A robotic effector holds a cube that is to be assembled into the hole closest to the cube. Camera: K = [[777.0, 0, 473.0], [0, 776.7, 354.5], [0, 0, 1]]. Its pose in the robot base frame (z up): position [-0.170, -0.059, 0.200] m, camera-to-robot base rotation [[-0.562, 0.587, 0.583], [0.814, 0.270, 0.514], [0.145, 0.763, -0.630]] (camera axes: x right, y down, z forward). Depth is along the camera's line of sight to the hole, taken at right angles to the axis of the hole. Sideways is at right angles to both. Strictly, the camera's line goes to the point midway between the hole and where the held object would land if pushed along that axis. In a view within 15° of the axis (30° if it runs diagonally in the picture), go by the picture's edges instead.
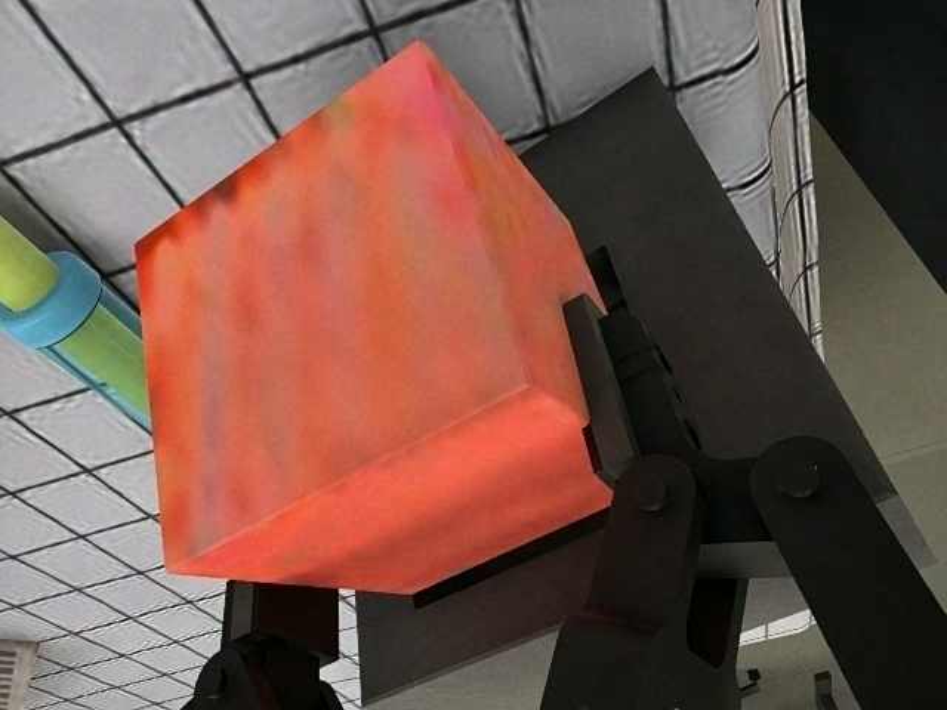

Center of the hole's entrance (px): (510, 420)
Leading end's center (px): (487, 406)
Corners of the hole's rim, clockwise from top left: (382, 375), (604, 244), (698, 486), (407, 614)
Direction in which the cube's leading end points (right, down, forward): [0.49, 0.31, 0.81]
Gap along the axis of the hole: 10 mm
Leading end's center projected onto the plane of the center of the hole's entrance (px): (509, 421)
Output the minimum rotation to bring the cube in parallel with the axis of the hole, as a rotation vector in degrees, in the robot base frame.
[11, -4, 3]
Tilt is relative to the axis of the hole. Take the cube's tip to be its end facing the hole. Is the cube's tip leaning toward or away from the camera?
It's leaning away from the camera.
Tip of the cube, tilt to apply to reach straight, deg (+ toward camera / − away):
11.2°
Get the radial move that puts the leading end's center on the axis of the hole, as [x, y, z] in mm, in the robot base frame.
[-0.4, 0.2, -0.2]
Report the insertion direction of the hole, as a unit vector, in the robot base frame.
[0.35, 0.94, 0.00]
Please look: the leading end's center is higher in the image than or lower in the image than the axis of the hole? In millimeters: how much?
0 mm
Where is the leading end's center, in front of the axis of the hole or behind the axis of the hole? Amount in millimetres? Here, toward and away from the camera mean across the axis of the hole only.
0 mm
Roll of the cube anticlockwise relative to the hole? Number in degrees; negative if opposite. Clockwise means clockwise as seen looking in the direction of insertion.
0.6
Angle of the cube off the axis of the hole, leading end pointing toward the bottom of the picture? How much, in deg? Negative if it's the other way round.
-4.3
